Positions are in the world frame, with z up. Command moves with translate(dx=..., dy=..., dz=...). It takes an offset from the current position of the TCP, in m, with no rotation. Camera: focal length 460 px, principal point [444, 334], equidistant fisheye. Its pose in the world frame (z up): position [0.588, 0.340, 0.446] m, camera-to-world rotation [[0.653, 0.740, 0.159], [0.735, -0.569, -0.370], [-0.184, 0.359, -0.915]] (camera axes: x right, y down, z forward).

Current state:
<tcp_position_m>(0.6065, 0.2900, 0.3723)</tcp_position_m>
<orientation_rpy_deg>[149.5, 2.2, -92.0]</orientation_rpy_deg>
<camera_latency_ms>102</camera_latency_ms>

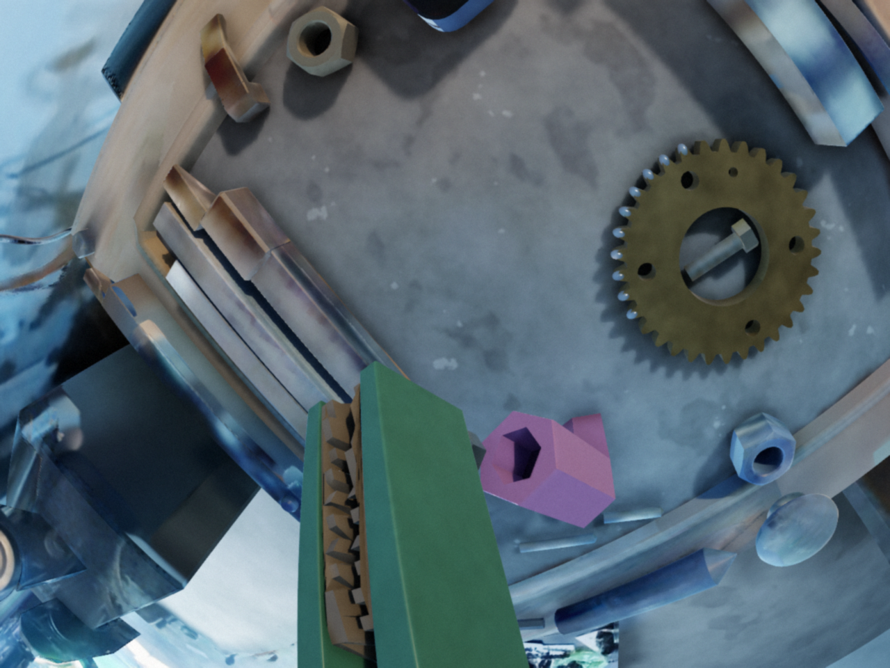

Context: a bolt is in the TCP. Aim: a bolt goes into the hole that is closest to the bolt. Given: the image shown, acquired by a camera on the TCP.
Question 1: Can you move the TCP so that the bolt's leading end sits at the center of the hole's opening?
translate(dx=0.0164, dy=0.0004, dz=-0.0184)
